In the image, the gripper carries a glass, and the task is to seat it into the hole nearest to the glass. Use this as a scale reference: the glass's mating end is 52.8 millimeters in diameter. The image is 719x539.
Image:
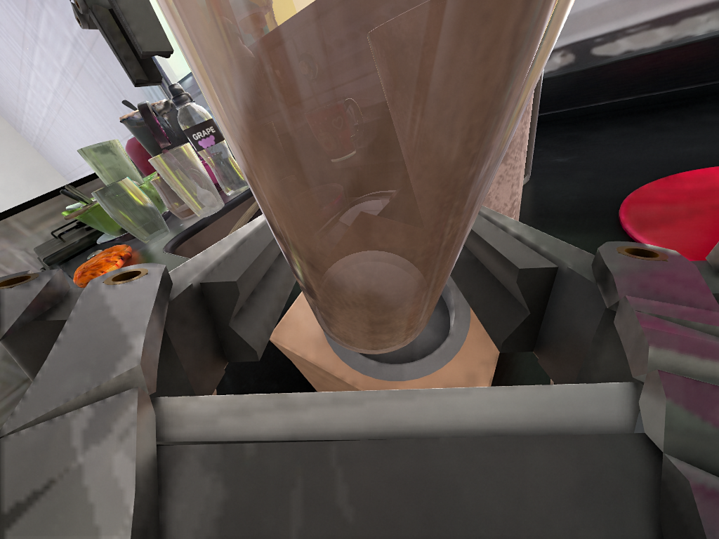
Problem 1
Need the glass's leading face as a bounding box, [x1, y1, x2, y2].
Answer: [316, 258, 429, 355]
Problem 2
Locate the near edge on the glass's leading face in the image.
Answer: (376, 355)
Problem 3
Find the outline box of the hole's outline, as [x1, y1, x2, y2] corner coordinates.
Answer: [334, 257, 454, 363]
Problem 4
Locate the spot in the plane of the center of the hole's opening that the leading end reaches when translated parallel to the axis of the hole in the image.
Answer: (373, 305)
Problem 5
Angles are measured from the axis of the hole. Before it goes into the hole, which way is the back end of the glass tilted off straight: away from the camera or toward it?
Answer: The back end is tilted 3.6° away from the camera.
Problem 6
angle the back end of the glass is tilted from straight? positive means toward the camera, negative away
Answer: -3.6°
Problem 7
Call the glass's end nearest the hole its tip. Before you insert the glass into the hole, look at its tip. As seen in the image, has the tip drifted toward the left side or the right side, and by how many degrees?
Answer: The left side, 3.7 degrees
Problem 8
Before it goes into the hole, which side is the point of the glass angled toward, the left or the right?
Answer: It's angled toward the left.
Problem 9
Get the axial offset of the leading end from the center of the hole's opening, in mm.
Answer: 4.9 mm
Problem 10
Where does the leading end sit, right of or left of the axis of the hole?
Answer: Left
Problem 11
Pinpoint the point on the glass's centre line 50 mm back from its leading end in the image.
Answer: (370, 210)
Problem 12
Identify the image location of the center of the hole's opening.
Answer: (392, 303)
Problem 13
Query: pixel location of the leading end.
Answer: (372, 300)
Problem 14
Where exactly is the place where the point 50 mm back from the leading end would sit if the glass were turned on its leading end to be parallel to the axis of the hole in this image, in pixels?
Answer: (360, 218)
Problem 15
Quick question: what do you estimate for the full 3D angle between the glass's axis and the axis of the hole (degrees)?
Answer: 5.2°
